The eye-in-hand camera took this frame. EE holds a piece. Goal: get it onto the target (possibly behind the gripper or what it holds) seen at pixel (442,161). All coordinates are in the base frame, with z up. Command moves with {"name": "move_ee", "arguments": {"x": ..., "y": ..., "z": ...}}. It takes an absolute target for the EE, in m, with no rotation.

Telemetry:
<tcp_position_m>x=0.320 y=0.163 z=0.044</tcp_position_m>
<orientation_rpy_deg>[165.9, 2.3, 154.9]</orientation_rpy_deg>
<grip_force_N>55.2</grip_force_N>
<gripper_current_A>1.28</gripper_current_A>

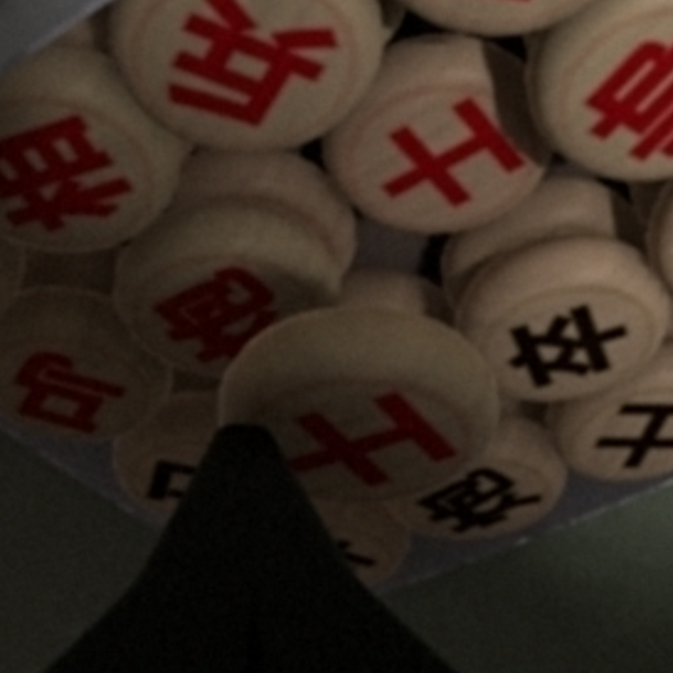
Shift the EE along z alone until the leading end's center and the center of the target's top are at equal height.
{"name": "move_ee", "arguments": {"x": 0.320, "y": 0.163, "z": 0.018}}
